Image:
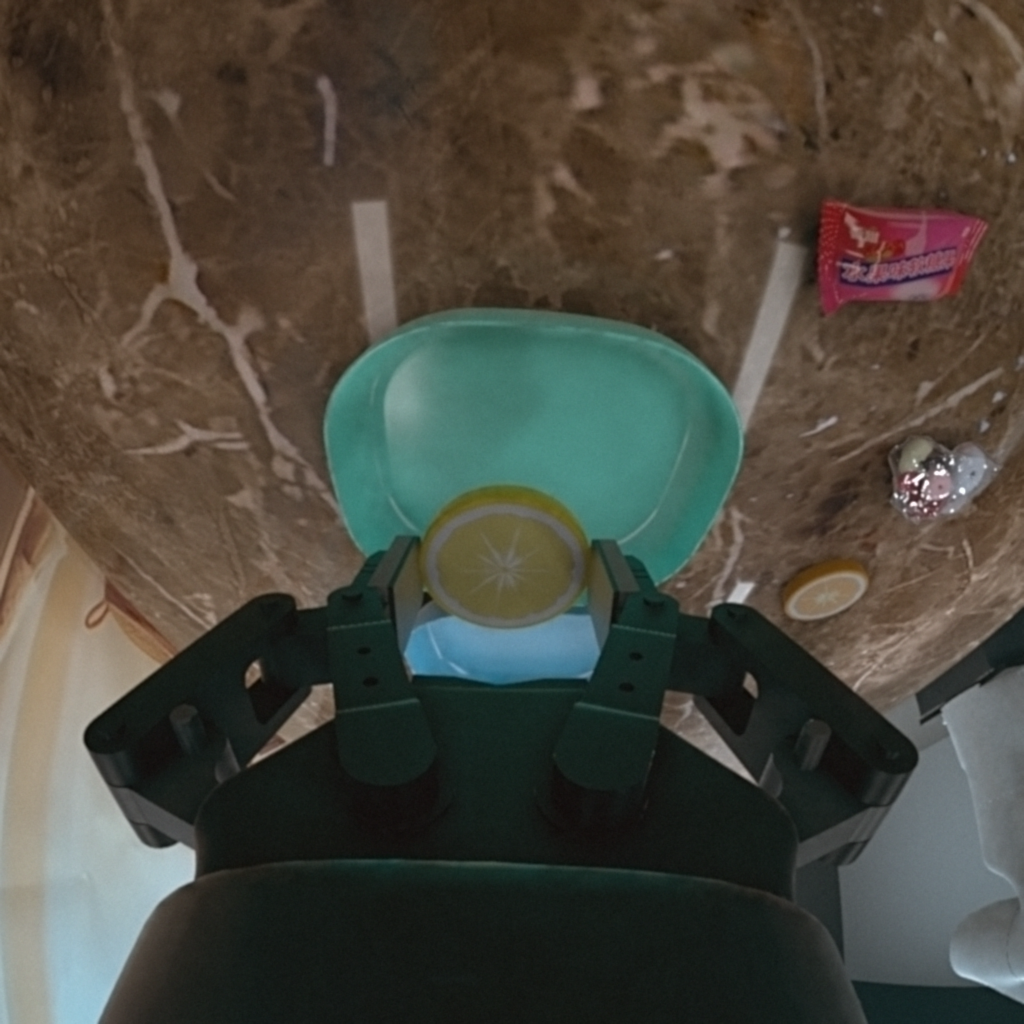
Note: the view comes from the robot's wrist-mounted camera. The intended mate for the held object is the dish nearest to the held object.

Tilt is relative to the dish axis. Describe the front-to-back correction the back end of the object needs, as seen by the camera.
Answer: Leaning away from the camera
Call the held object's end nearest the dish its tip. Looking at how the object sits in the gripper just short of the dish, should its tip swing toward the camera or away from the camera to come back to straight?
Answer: Its tip should swing 16° toward the camera.
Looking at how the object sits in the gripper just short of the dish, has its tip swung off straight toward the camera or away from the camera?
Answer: Its tip has swung 16° away from the camera.
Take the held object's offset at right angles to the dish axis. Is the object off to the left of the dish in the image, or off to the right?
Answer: It's off to the left.
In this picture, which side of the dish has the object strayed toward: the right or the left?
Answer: It has strayed toward the left.
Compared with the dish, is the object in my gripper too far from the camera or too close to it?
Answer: It's too far from the camera.
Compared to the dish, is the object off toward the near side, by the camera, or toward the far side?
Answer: Toward the far side, 1.1 mm.
